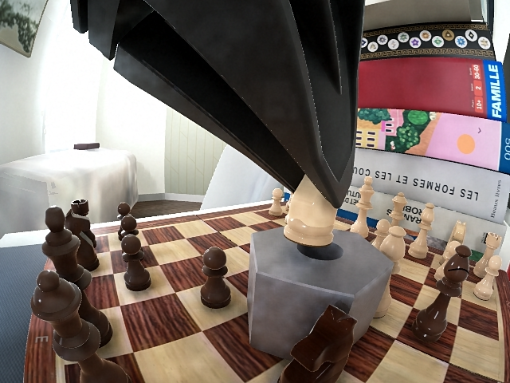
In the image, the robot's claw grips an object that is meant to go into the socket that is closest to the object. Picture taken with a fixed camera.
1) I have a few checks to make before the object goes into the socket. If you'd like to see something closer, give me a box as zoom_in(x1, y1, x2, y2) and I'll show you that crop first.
zoom_in(240, 150, 380, 290)
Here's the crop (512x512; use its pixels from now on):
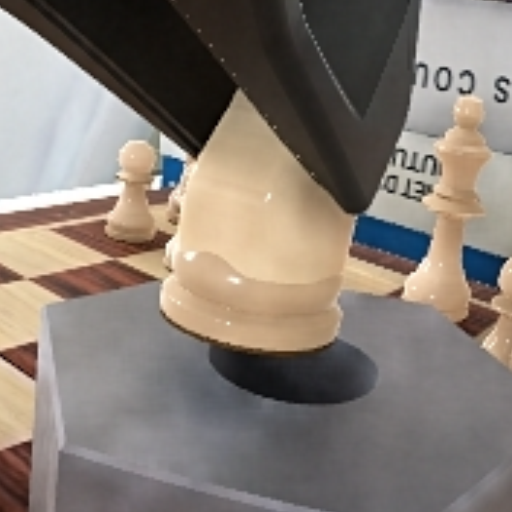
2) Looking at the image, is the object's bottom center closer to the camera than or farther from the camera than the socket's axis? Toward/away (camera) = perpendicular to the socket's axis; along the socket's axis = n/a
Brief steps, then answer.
Bottom at (248, 320), socket at (294, 361)
Gap along the axis ≈ 5.9 mm
Pushed straight in, it lands at (239, 374)
Its miss has a component of 20.8 px closer to the camera
Scale that way ≈ 4.22 px/mm
Offset = 20.8 / 4.22 = 4.9 mm
Answer: Closer
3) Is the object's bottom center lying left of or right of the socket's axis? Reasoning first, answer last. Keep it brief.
Bottom at (248, 320), socket at (294, 361)
Gap along the axis ≈ 5.9 mm
Pushed straight in, it lands at (239, 374)
Its miss has a component of 51.4 px left
Scale that way ≈ 9.56 px/mm
Offset = 51.4 / 9.56 = 5.4 mm
Answer: Left
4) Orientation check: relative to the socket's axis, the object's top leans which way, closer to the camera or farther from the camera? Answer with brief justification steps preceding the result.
If it were straight, the object would be seen about 67° from end-on
It's seen about 72° from end-on
Its top leans 72 - 67 = 5° farther from the camera, so its bottom points closer to the camera
Answer: Farther
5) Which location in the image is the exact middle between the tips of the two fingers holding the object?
(308, 142)
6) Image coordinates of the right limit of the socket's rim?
(379, 374)
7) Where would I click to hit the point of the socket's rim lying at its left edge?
(208, 348)
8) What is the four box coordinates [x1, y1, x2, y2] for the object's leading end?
[159, 291, 336, 356]
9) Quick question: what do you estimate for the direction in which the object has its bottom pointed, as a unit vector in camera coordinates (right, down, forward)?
[-0.12, 0.98, 0.15]
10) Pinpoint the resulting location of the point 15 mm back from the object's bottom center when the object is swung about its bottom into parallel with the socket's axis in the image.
(268, 171)
